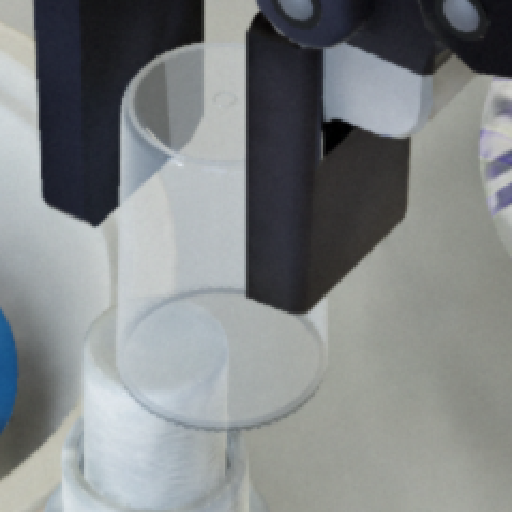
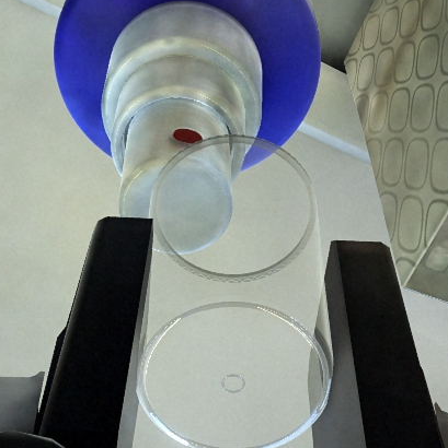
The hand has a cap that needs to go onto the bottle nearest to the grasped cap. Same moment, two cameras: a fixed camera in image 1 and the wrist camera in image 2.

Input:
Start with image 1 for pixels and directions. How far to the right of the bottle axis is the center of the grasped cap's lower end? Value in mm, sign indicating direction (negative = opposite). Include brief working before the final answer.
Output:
Leading end at [221, 358], bottle at [155, 342]
Gap along the axis ≈ 0.9 mm
Pushed straight on, it lands at [221, 364]
Its miss has a component of 66.3 px right
Scale that way ≈ 9.13 px/mm
Offset = 66.3 / 9.13 = 7.3 mm
=> +7.3
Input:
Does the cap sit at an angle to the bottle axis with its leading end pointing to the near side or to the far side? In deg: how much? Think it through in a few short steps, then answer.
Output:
If it were straight, the cap would be seen about 45° from end-on
It's seen about 46° from end-on
Its back end leans 46 - 45 = 1° to the far side, so its leading end points to the near side
=> 1° to the near side
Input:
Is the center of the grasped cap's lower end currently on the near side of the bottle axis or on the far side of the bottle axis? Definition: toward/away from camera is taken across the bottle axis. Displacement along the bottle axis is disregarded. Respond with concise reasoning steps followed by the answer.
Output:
Image 1: leading end at [221, 358], bottle at [155, 342]
Image 2: leading end at [233, 209], bottle at [175, 209]
Let g be the gap along the axis, d the offset away from image 1's camera, and s the offset to the right in image 1
s ≈ 7.3 mm
In image 1 it looks -2.0 mm out along the axis: 0.71 g + 0.7 d - 0.01 s = -2.0
In image 2 it looks -0.7 mm out along the axis: 0.51 g - 0.69 d - 0.51 s = -0.7
Solving: g = 0.9 mm, d = -3.7 mm
=> near side
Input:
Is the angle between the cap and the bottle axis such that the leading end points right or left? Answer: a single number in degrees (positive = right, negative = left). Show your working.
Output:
Leading end at [221, 358]
30 mm back along its center line: [224, 150]
If it were straight, that would be at [221, 155]
The difference has a component of 2.4 px right
At about 9.66 px/mm, that's 2.4 / 9.66 = 0.2 mm
Its back end leans asin(0.2 / 30) = 0° that way
=> 0
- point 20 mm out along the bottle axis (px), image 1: [153, 209]
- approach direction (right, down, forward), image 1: [-0.04, 0.73, 0.69]
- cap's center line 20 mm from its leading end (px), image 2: [233, 291]
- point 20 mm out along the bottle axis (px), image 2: [167, 294]
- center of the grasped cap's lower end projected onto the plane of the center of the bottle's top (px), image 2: [233, 206]
